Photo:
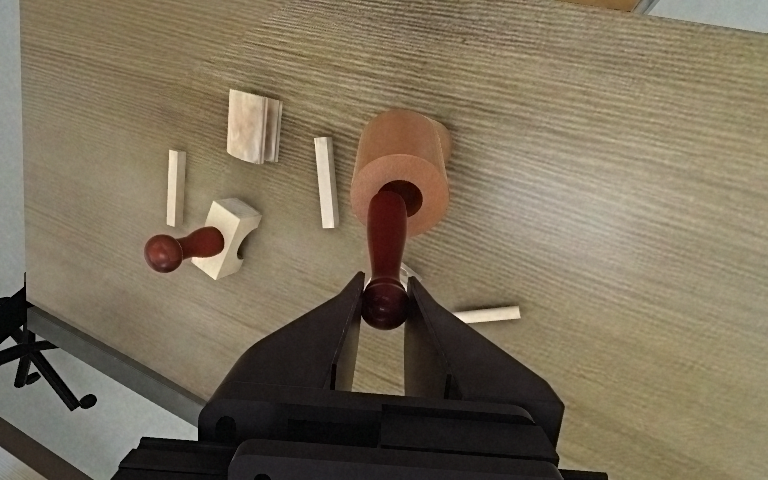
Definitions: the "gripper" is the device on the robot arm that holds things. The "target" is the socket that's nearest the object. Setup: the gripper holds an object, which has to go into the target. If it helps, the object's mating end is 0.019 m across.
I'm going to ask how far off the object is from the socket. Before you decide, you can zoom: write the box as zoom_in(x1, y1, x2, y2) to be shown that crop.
zoom_in(280, 130, 480, 330)
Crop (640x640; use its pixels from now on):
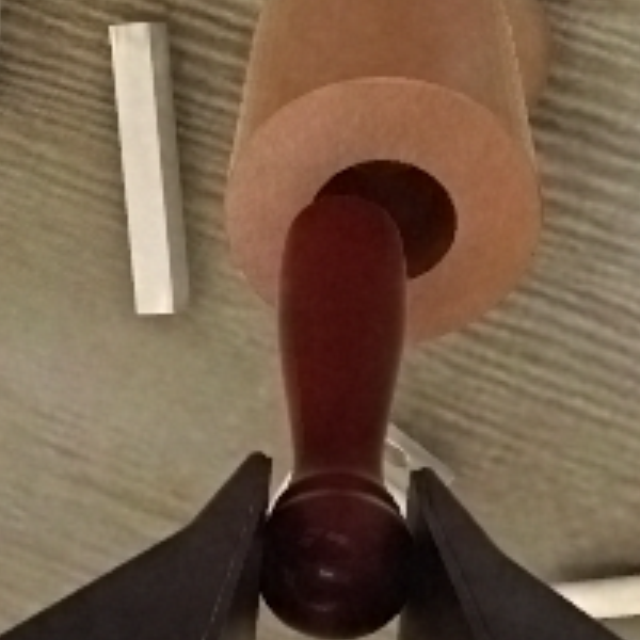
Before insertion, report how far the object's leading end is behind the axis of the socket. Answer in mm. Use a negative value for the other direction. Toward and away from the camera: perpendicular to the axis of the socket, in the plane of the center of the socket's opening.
+2.4
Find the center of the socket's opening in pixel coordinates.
(382, 224)
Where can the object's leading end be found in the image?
(343, 241)
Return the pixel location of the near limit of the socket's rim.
(384, 159)
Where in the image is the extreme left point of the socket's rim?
(308, 223)
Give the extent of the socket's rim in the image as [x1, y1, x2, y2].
[308, 159, 456, 284]
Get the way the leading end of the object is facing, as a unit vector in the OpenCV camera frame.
[0.03, -0.64, 0.77]
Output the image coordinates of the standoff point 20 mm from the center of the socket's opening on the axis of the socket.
(382, 303)
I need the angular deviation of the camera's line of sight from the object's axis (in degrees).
35
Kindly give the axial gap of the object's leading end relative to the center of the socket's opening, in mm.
1.4
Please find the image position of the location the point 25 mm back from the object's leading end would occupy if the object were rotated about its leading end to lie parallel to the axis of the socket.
(339, 344)
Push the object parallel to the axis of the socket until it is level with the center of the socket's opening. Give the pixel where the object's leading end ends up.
(343, 236)
